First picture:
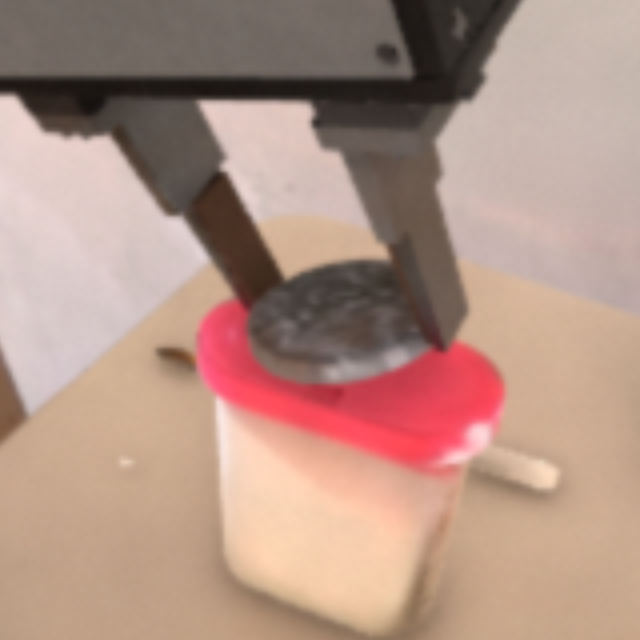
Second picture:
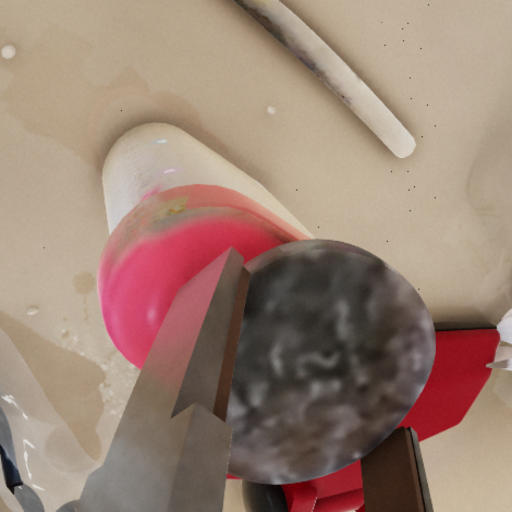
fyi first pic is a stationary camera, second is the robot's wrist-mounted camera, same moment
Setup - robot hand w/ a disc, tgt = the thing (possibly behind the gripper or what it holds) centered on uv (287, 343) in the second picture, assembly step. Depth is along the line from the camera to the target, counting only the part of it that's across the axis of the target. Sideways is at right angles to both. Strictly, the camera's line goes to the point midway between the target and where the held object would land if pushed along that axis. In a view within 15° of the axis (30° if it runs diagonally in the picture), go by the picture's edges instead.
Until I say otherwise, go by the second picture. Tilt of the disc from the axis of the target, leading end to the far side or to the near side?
Far side
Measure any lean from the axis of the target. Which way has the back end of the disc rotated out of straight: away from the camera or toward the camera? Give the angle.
Toward the camera, 15°
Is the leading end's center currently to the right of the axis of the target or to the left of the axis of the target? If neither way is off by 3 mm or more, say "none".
none
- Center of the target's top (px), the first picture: [348, 354]
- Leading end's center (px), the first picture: [352, 327]
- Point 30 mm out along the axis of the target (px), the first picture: [355, 276]
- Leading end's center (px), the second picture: [305, 368]
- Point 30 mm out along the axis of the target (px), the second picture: [338, 421]
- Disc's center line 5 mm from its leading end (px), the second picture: [311, 378]
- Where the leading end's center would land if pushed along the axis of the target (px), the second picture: [289, 343]
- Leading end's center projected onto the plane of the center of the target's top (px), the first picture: [350, 354]
